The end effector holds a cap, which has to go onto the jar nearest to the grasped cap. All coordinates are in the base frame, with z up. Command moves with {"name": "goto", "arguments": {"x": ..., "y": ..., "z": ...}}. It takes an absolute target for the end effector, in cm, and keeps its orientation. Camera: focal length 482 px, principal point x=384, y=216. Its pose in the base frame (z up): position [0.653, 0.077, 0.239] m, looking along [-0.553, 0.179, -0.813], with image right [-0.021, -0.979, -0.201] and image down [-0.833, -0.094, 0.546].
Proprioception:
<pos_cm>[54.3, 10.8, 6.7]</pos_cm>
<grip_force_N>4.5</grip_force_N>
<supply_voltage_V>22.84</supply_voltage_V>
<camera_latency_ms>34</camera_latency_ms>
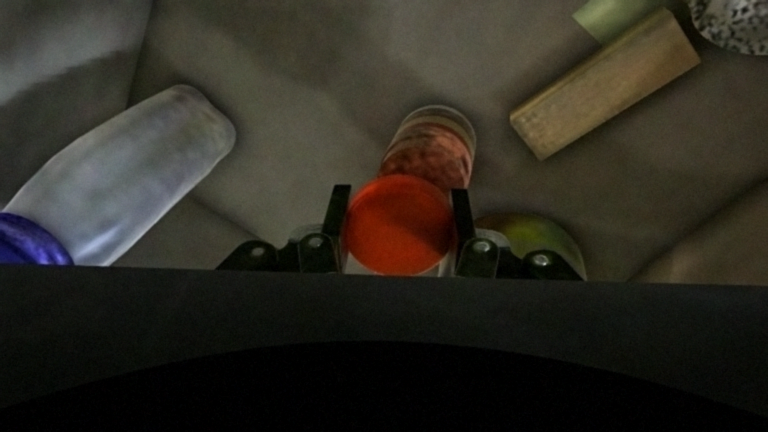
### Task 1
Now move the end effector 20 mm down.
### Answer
{"name": "goto", "arguments": {"x": 54.3, "y": 10.8, "z": 4.7}}

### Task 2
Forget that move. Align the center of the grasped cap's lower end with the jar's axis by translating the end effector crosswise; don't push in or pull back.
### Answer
{"name": "goto", "arguments": {"x": 54.4, "y": 10.4, "z": 6.7}}

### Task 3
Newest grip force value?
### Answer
4.5 N
